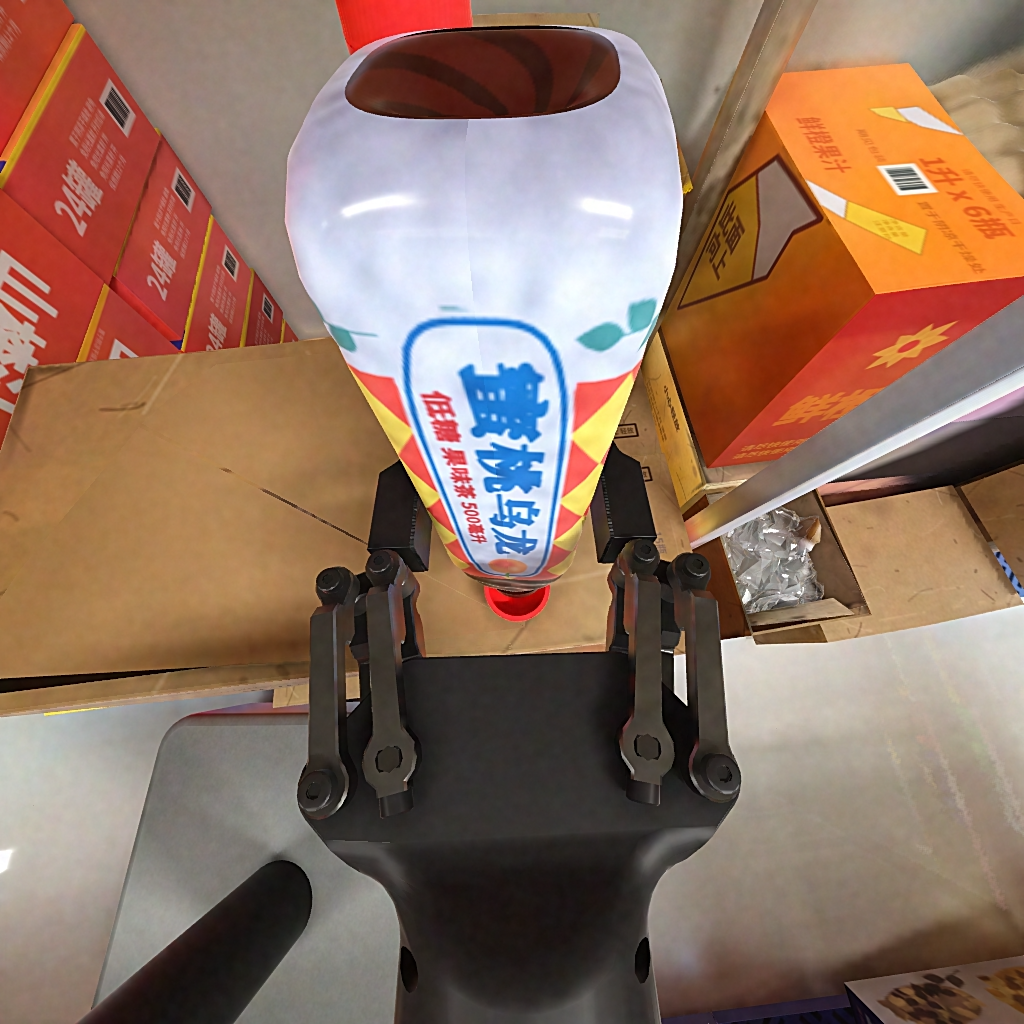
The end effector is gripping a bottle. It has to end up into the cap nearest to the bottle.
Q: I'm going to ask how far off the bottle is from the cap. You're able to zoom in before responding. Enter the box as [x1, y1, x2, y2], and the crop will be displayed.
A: [410, 460, 640, 690]
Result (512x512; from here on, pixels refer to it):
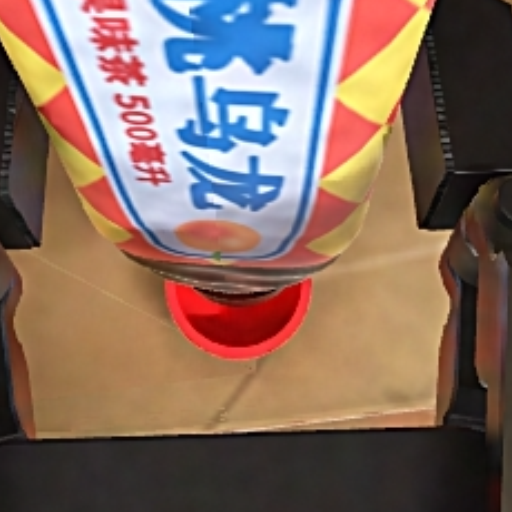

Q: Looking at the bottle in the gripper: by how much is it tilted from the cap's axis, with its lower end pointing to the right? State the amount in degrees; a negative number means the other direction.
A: +1

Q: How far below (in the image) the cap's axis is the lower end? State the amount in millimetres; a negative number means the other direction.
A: -9

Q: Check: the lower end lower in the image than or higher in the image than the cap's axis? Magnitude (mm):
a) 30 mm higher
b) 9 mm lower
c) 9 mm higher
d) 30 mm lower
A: c
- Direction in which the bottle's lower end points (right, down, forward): [0.03, 0.47, 0.88]

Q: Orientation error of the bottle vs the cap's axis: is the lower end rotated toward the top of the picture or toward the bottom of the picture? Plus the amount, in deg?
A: Down, 9 degrees

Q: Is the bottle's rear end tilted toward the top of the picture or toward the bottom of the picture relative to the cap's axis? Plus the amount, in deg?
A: Up, 9 degrees
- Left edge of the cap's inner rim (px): [174, 282]
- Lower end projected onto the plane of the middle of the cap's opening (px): [238, 250]
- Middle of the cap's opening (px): [238, 282]

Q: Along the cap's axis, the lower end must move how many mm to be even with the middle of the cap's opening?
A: Hard to tell from nearly end-on: about 0 to 14 mm. A side view would settle it.
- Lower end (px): [238, 244]
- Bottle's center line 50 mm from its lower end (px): [233, 164]
